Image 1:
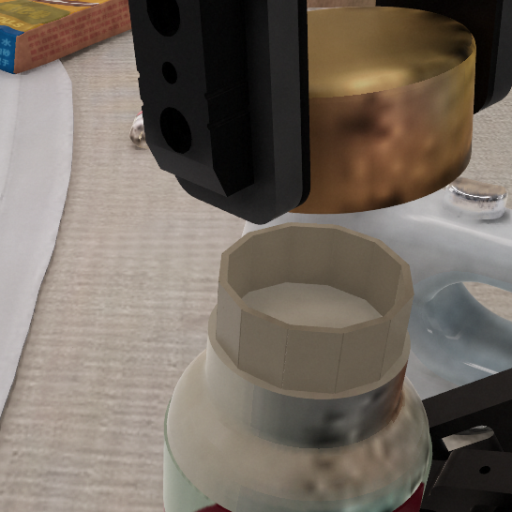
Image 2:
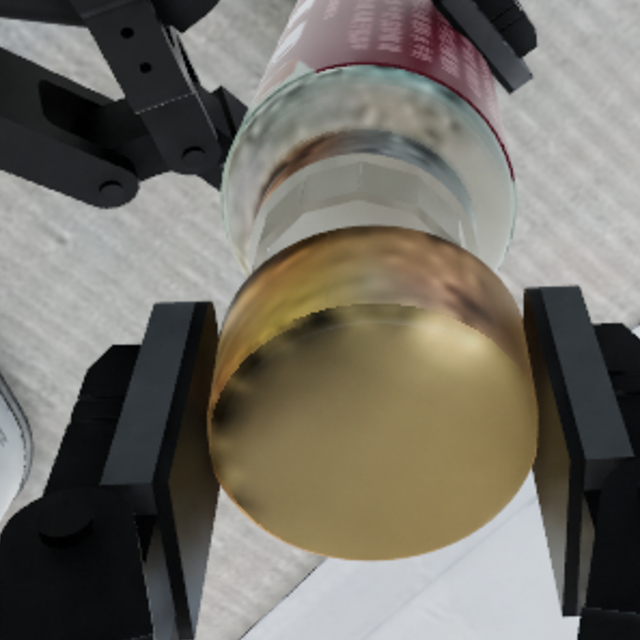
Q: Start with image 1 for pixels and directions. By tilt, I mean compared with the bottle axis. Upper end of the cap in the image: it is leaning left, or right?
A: left
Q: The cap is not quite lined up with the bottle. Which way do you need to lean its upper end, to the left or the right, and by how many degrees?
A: To the right, 7°
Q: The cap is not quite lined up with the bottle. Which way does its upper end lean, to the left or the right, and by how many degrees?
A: To the left, 7°
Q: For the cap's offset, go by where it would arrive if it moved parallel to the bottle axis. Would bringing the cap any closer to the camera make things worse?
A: Yes
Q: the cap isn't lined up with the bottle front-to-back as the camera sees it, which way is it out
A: forward, toward the camera
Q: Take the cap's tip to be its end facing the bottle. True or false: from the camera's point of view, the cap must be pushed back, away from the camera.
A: True
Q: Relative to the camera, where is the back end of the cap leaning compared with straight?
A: Away from the camera
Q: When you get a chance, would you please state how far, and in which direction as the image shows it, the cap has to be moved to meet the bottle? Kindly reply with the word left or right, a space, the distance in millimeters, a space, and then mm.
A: left 1 mm
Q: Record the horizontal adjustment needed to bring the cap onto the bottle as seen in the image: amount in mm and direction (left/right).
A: 1 mm left
